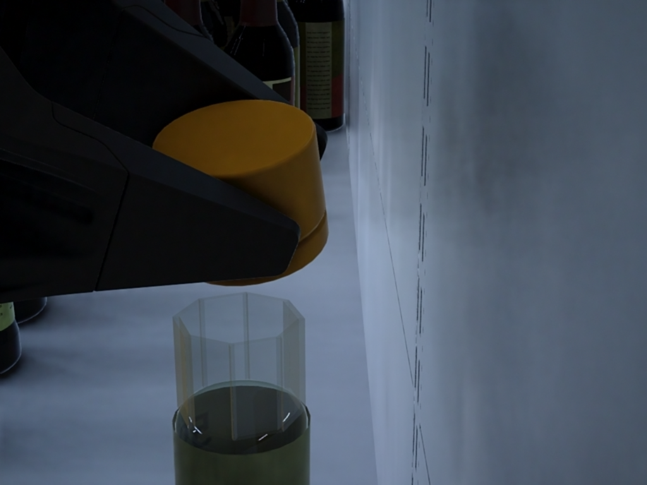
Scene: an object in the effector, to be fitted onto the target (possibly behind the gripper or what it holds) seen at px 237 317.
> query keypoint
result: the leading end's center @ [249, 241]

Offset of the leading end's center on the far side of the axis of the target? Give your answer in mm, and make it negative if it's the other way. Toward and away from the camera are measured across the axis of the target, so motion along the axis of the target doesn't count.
0.4

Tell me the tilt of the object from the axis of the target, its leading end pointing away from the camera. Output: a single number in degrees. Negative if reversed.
12

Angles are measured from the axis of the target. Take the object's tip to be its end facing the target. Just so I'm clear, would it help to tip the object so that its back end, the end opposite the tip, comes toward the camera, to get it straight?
No

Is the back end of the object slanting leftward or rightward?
It slants leftward.

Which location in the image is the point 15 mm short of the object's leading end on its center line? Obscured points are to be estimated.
[239, 180]

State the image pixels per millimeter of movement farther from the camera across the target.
1.9

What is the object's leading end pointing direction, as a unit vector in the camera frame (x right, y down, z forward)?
[0.10, 0.84, 0.54]

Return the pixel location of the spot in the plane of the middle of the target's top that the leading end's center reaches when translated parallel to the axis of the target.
[251, 316]

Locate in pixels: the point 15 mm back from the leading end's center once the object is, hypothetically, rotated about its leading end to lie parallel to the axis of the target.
[248, 173]

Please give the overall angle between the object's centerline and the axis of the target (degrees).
14
